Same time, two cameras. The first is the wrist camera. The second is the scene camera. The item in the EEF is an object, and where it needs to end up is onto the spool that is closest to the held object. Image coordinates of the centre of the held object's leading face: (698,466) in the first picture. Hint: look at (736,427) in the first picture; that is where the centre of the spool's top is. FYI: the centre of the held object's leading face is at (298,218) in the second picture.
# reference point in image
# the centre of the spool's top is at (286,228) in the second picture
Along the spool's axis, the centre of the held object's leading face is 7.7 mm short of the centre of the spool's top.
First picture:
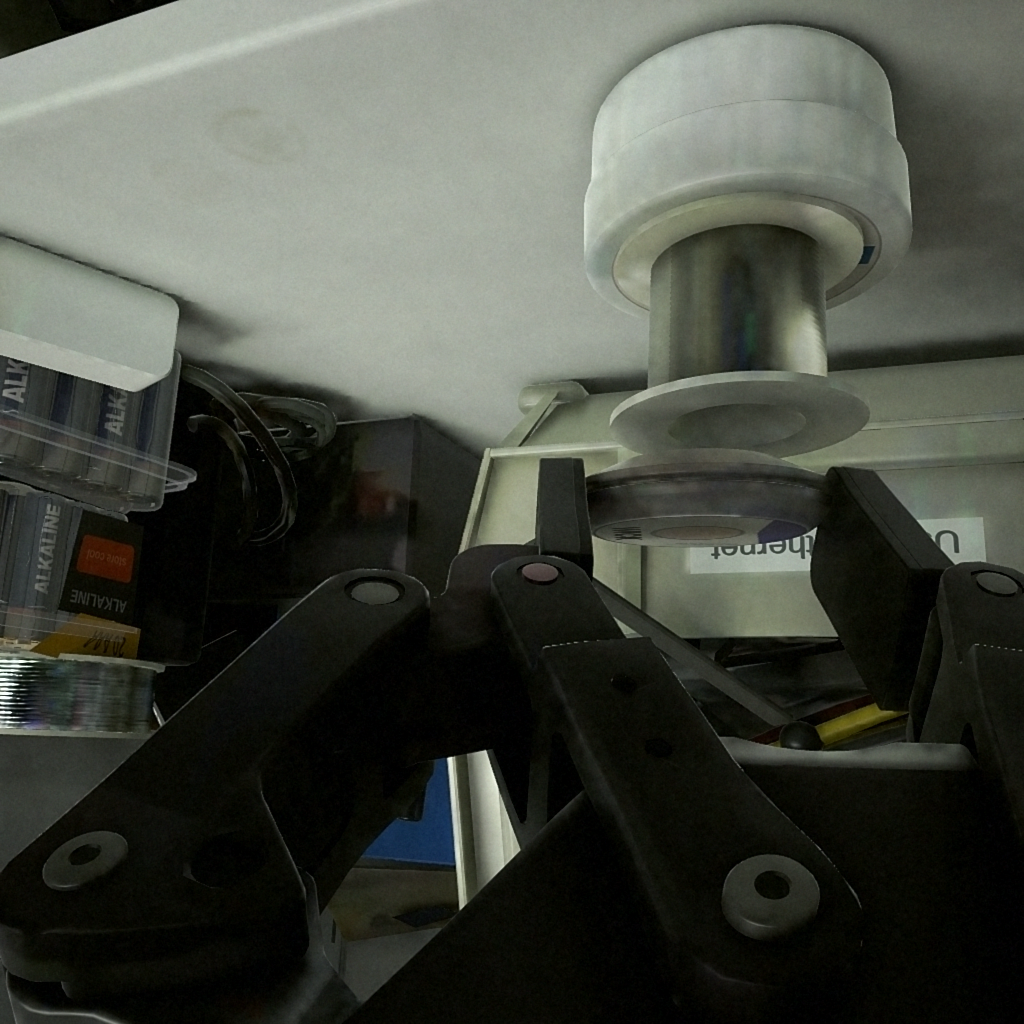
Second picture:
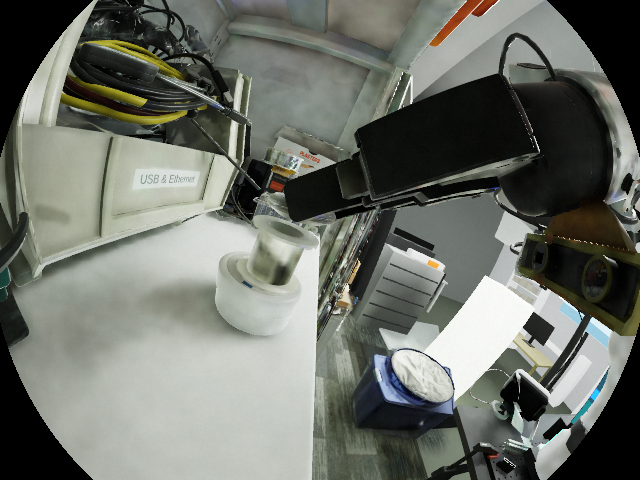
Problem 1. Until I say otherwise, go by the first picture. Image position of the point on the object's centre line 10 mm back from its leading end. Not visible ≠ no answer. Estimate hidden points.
(699,525)

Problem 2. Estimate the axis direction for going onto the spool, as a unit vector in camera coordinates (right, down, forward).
[0.04, -0.97, 0.24]

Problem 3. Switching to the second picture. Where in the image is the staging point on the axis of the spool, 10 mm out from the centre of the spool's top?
(292,213)

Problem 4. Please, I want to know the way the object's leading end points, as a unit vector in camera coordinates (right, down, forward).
[-0.31, 0.92, 0.23]

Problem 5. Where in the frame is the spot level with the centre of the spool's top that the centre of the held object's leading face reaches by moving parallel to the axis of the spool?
(294,229)

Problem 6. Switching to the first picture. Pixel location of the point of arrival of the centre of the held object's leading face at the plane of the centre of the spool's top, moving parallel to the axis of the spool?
(698,422)

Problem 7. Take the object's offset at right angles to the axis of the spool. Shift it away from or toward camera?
Away

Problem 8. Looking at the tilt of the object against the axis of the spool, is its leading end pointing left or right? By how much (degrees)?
Left, 1 deg

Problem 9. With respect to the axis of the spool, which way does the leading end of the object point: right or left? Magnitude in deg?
Left, 1 deg

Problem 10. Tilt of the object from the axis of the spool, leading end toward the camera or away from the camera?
Toward

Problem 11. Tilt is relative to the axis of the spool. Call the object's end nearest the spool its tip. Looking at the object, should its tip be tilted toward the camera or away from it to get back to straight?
away

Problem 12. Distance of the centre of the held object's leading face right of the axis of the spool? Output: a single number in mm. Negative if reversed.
-6.3

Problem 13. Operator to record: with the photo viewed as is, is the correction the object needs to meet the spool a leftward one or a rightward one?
Rightward
